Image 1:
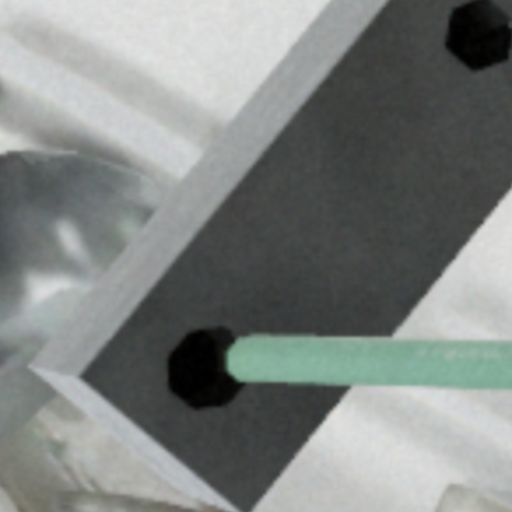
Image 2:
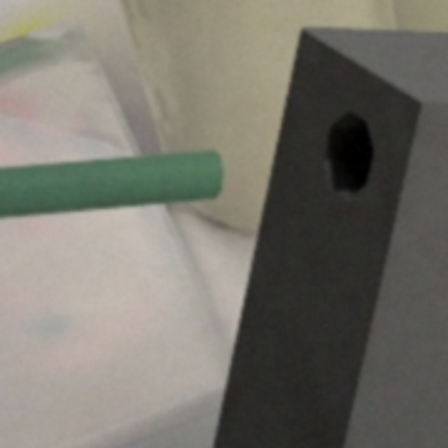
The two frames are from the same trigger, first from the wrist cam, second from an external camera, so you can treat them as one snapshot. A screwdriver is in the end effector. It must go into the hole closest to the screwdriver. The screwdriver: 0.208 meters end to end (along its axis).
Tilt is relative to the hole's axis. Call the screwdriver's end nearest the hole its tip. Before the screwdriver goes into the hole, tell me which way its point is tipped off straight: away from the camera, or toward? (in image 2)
Toward

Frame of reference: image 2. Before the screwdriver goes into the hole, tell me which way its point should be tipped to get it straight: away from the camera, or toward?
Away

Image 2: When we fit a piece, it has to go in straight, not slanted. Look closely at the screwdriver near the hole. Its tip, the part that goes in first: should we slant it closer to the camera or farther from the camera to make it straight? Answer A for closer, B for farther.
B

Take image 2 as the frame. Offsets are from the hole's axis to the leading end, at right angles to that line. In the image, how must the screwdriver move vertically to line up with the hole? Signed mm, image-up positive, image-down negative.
+1.7 mm

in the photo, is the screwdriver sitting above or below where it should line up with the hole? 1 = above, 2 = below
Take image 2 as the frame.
2

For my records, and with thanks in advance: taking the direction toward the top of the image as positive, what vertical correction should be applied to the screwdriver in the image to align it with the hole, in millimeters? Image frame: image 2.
+1.7 mm

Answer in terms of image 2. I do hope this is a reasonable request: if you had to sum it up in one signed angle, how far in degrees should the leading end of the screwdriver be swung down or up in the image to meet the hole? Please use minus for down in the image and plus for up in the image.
-3.3°

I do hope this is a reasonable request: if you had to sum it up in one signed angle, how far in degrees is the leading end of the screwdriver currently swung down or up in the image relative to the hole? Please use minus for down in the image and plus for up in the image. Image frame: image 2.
+3.3°

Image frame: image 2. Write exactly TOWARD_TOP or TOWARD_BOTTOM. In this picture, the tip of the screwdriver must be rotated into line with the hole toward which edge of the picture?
TOWARD_BOTTOM
